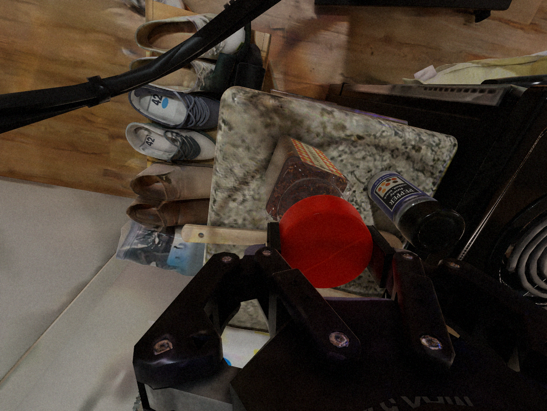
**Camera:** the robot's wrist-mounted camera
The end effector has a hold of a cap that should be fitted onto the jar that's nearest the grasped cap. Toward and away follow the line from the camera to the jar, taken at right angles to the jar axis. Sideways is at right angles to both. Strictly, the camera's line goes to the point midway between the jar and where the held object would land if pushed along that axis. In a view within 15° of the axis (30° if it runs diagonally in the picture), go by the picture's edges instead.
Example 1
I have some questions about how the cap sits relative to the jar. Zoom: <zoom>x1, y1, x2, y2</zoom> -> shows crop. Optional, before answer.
<zoom>210, 170, 370, 330</zoom>
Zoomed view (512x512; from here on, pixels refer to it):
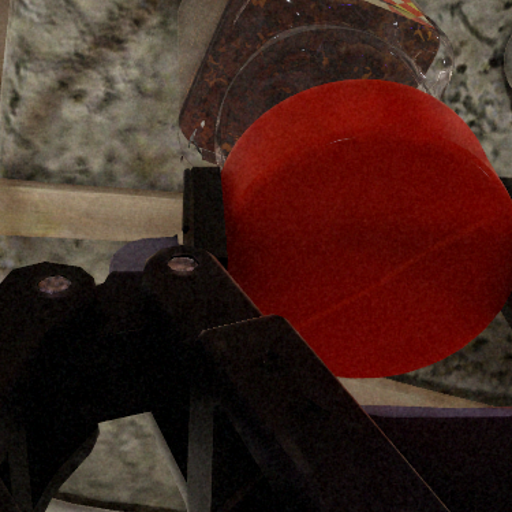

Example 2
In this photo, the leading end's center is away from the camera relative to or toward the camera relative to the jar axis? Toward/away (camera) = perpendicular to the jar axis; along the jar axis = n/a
Away

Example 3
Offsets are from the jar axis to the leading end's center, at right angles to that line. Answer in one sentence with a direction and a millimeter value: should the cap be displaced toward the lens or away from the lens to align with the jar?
It should be displaced 2.3 mm toward the lens.

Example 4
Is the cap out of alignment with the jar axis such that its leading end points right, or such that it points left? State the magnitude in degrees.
Right, 2°

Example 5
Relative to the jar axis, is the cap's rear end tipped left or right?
Left

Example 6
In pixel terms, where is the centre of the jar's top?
(340,173)

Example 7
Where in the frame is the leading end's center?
(350,203)

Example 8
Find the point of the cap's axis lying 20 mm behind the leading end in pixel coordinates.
(367,261)

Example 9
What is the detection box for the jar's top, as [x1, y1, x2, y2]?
[224, 65, 458, 270]

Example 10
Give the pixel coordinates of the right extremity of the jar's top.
(456,135)

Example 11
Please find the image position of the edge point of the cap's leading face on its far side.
(386,306)

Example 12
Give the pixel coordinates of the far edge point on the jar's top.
(371,264)

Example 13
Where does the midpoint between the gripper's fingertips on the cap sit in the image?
(345,208)

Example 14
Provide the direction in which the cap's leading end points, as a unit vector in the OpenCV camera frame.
[0.01, -0.43, 0.90]

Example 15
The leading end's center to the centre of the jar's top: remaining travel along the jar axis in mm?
8.4 mm

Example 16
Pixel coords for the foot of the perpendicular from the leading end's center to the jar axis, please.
(347,194)
